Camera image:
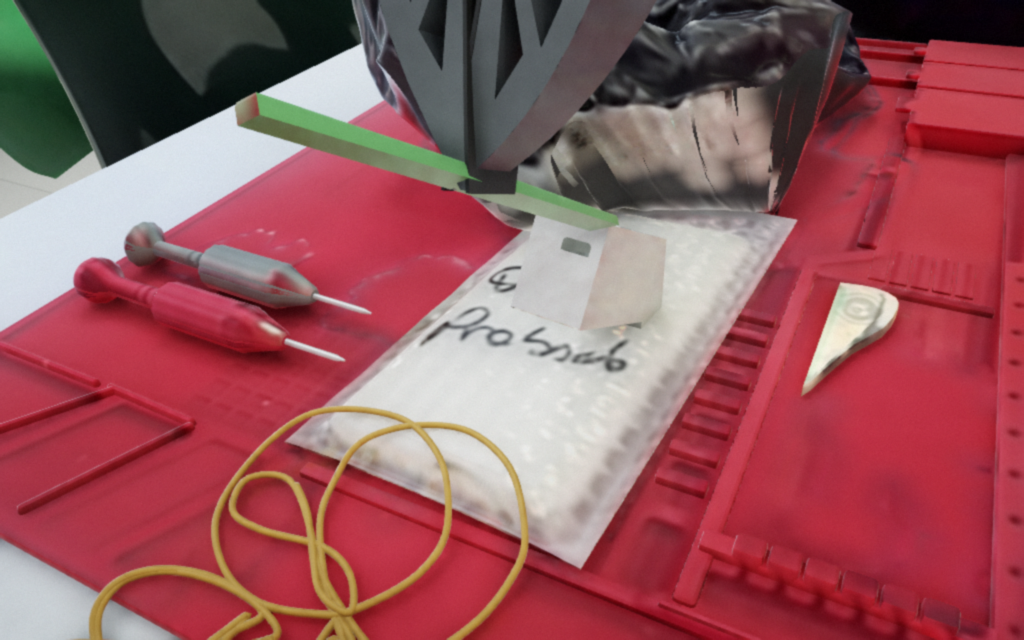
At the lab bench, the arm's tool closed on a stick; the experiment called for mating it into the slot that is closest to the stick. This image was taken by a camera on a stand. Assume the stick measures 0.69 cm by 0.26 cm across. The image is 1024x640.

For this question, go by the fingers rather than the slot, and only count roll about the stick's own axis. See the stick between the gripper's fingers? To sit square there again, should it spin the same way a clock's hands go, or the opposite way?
It should spin the same way as a clock's hands, by 25°.
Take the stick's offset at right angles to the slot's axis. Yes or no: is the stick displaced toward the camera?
Yes
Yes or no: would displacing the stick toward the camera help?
No
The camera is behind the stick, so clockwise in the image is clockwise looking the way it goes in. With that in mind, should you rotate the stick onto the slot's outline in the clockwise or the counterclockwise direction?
Rotate it in the clockwise direction.
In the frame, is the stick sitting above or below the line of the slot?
Above
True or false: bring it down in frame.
True
